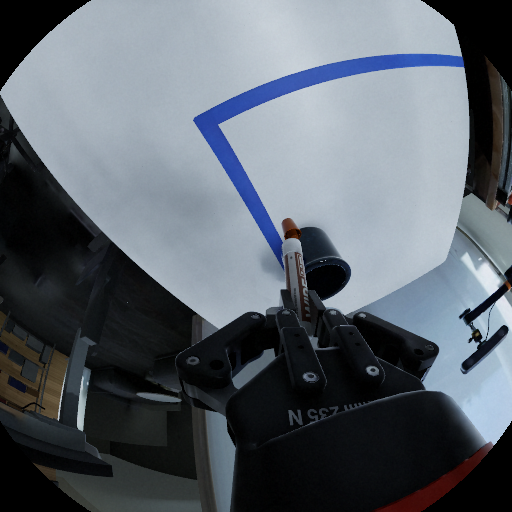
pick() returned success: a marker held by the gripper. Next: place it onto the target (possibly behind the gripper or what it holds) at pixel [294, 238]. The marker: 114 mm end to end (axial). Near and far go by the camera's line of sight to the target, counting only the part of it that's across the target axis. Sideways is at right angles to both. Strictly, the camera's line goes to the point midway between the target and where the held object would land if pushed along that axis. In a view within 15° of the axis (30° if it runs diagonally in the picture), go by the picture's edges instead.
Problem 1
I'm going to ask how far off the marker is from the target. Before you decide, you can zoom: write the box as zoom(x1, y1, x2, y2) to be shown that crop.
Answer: zoom(250, 220, 350, 320)
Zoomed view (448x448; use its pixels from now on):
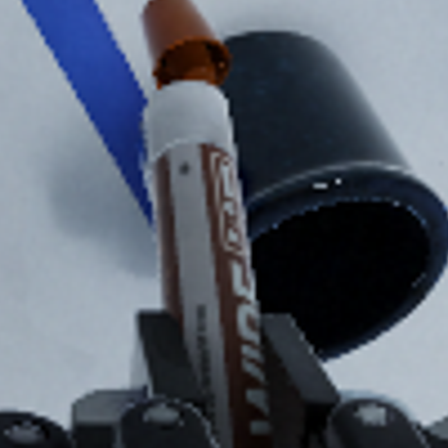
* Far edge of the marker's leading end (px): (197, 135)

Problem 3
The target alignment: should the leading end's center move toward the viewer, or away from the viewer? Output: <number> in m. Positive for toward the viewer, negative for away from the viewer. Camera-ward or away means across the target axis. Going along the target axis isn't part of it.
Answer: -0.007

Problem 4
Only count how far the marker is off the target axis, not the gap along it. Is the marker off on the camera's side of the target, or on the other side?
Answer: the camera's side
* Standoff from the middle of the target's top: 0.013 m

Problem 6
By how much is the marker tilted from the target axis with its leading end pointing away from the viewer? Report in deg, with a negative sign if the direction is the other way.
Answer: -3.5

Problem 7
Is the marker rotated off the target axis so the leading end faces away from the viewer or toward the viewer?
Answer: Toward
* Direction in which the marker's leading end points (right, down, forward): [0.02, -0.77, 0.64]
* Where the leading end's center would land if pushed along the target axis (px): (170, 72)

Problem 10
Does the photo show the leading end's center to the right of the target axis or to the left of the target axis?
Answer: Left

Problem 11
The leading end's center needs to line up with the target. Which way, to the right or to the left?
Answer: Right
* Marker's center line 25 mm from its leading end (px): (197, 202)
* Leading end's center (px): (185, 109)
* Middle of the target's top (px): (199, 84)
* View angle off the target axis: 41.6°
